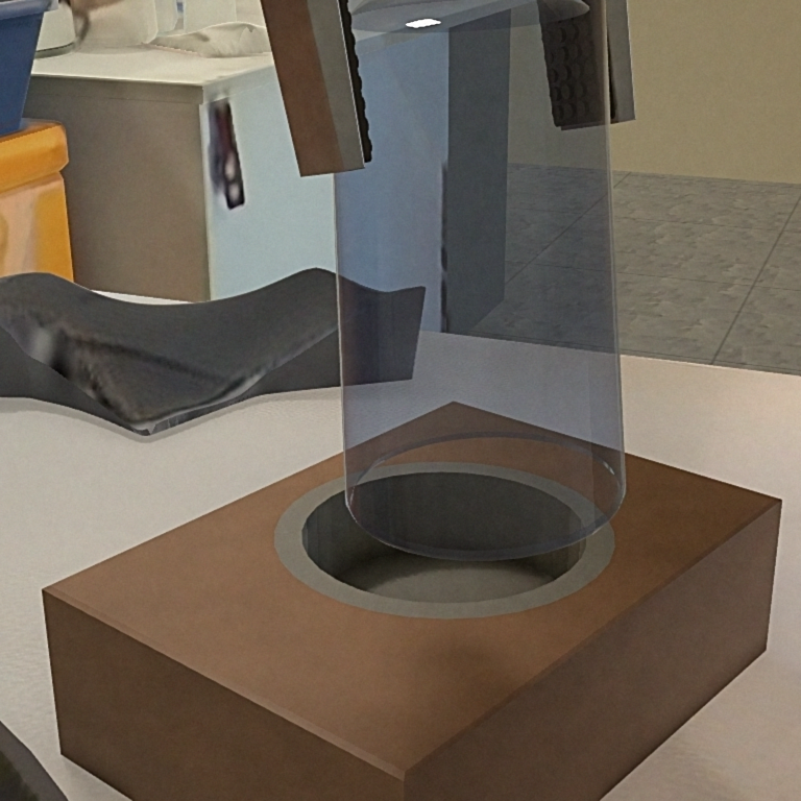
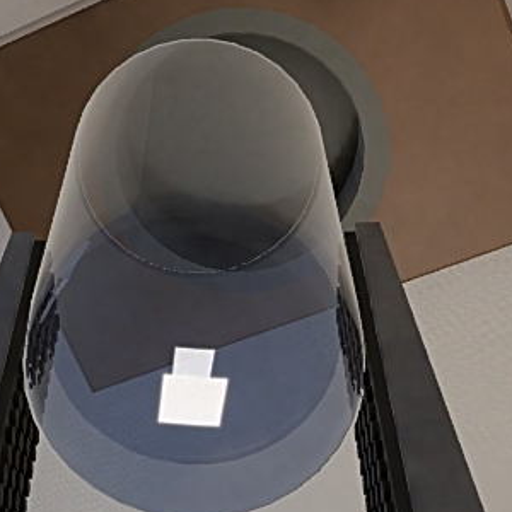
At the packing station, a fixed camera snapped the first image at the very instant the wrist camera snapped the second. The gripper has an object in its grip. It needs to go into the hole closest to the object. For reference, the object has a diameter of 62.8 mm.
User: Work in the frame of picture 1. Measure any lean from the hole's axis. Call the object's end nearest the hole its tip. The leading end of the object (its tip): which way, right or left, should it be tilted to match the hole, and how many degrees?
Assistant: Left, 3°
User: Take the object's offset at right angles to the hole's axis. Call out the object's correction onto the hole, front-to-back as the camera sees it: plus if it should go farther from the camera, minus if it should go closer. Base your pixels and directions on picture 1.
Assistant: -4.3 mm
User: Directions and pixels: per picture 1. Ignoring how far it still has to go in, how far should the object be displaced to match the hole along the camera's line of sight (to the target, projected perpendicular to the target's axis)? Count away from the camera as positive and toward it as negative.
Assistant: -4.3 mm
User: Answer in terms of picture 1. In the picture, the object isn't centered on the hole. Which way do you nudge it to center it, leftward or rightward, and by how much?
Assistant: Leftward, 9.1 mm
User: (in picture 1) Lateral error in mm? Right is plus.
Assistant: 9.1 mm
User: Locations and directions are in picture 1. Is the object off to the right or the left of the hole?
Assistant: It's off to the right.
